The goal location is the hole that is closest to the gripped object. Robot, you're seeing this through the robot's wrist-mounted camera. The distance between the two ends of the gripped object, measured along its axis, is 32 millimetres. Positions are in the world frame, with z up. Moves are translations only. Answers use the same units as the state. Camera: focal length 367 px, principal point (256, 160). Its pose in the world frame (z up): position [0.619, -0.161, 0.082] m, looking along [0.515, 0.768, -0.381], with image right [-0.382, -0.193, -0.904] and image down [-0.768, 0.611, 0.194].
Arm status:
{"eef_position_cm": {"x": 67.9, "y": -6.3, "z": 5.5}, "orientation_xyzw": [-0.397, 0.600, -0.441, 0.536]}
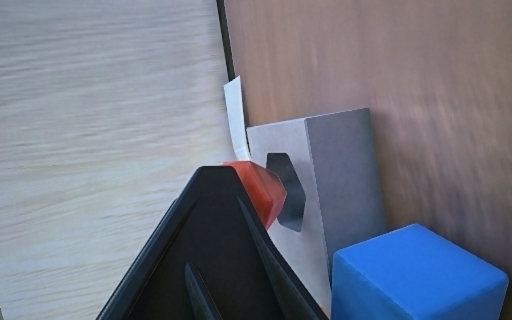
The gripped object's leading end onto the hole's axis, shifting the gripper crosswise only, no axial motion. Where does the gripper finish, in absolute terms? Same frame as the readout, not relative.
{"x": 67.8, "y": -6.3, "z": 5.5}

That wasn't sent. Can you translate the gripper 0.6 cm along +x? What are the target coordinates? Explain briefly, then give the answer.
Now at {"x": 67.9, "y": -6.3, "z": 5.5}
Move by {"x": 0.6, "y": 0.0, "z": 0.0}
x: 67.9 + 0.6 = 68.5
y: -6.3 + 0.0 = -6.3
z: 5.5 + 0.0 = 5.5
Answer: {"x": 68.5, "y": -6.3, "z": 5.5}

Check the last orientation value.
[-0.397, 0.600, -0.441, 0.536]
